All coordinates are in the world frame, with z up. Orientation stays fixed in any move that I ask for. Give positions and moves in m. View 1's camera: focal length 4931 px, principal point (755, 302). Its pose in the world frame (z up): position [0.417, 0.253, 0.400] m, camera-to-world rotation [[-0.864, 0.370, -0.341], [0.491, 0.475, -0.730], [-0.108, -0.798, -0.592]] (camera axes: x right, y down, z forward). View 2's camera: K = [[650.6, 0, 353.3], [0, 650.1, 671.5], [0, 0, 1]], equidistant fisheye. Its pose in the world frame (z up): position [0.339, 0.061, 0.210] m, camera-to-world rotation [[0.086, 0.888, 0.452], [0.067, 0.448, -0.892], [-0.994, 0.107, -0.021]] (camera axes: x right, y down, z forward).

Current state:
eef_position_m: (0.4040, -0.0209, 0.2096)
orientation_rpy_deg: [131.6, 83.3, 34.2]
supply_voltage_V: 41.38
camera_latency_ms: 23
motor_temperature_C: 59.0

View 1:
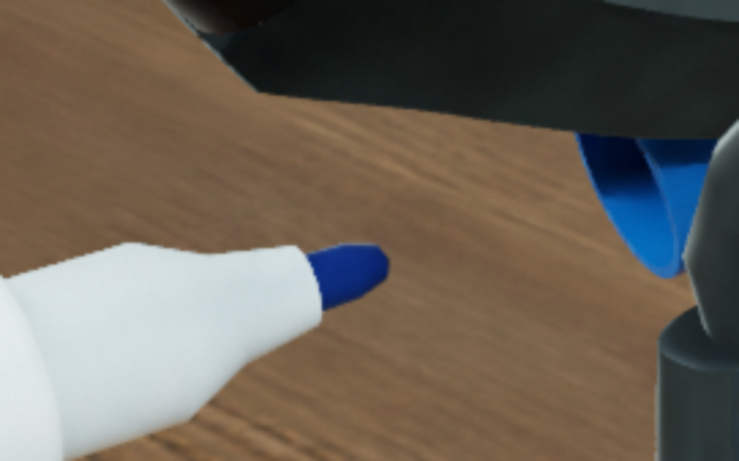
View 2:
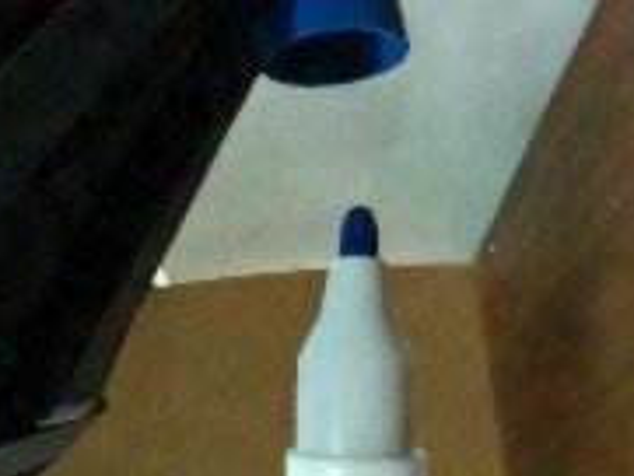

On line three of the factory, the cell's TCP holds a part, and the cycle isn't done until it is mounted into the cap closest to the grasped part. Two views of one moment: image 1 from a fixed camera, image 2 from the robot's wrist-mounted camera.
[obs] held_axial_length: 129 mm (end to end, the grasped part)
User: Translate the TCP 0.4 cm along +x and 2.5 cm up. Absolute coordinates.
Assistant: (0.4080, -0.0209, 0.2346)
